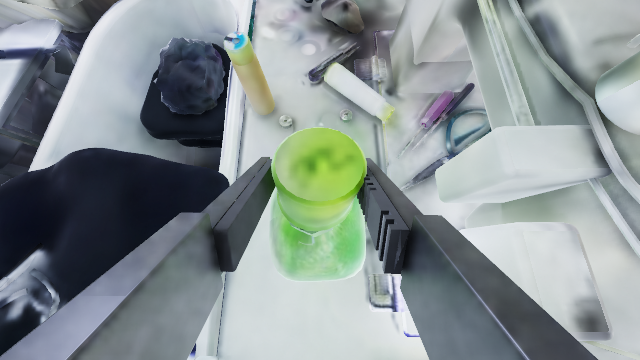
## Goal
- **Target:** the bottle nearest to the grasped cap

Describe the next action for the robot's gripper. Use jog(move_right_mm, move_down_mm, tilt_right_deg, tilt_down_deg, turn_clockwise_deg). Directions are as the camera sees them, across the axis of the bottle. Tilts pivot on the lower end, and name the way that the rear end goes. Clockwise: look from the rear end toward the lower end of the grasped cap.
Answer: jog(-2.1, 3.0, -2, 10, 0)
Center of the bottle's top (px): (312, 203)
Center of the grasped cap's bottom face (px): (315, 194)
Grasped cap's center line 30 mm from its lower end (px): (314, 161)
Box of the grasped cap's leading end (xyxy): [277, 162, 353, 232]
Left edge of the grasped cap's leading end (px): (277, 193)
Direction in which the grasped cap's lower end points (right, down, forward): [-0.01, 0.46, 0.89]

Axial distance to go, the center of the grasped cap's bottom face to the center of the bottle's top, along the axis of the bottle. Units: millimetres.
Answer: Unclear from nearly end-on: roughly 0 to 10 mm. A side view would settle it.
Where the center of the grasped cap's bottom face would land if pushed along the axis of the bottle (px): (316, 197)
